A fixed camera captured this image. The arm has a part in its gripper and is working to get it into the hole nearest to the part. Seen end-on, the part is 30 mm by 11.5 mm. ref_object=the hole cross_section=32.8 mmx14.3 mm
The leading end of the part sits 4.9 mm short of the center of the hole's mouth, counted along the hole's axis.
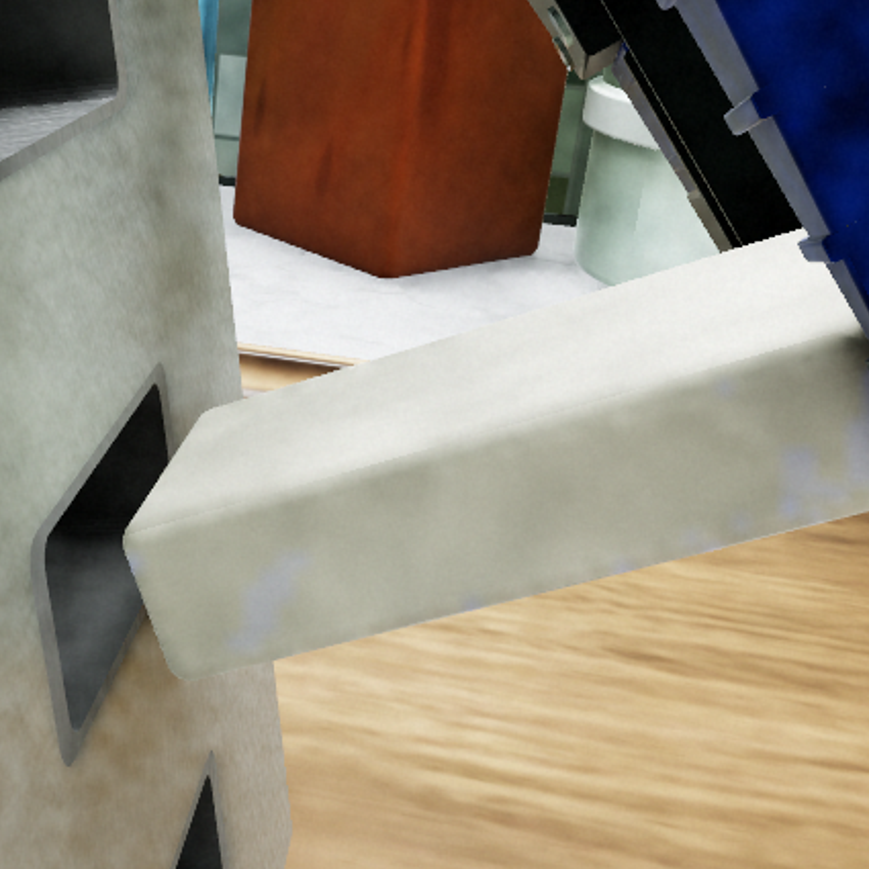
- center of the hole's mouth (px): (120, 537)
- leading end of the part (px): (184, 534)
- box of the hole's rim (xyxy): [41, 377, 178, 742]
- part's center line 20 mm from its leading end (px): (444, 461)
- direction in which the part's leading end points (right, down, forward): [-0.92, 0.29, 0.27]
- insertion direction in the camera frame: [-0.97, 0.05, 0.25]
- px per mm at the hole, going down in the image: 13.4
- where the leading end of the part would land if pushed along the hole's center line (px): (121, 535)
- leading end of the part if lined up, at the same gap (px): (183, 536)
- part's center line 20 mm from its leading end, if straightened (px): (457, 529)

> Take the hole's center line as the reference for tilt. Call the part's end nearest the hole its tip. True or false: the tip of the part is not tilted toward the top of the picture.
True

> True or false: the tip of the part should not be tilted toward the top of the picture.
False

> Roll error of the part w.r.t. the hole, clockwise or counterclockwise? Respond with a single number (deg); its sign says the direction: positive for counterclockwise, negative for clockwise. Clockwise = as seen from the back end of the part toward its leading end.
-5

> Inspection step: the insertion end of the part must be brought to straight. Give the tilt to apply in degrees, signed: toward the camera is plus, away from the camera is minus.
3°
